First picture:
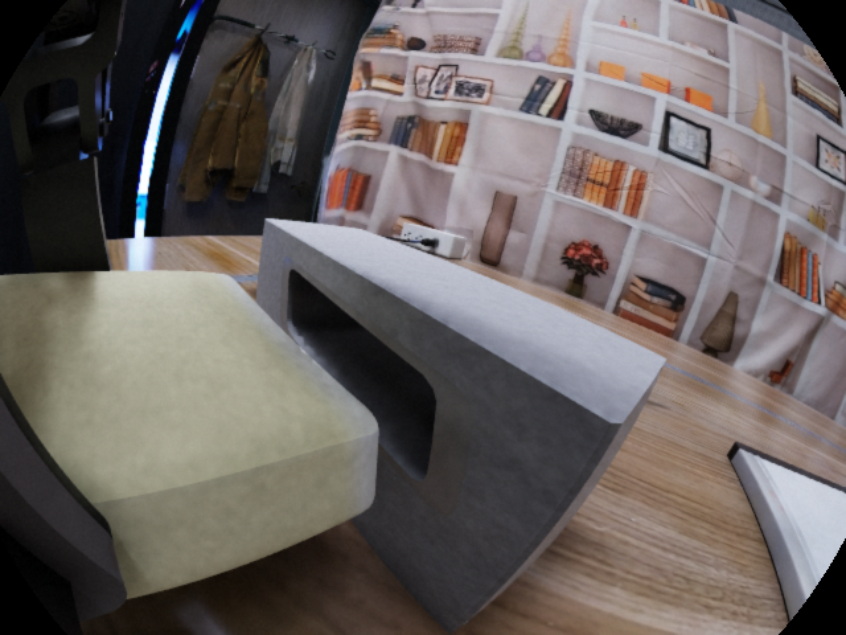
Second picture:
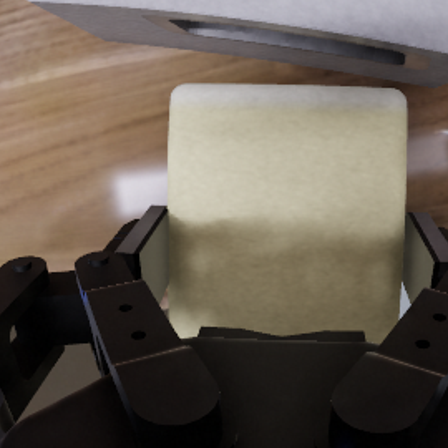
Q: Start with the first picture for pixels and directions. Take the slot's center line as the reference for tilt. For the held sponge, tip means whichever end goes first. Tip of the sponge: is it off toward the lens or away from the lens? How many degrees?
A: Away from the lens, 8.4°
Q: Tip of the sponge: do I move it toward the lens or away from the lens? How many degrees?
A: Toward the lens, 8.4°
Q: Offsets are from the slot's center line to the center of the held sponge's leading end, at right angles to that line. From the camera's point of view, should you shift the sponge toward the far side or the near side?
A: The far side
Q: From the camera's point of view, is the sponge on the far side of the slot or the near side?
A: The near side
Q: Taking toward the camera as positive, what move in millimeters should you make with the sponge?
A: -3 mm
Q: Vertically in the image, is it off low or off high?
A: Low
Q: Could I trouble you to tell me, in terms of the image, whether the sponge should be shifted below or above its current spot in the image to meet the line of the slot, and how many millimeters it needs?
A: Above, 1 mm
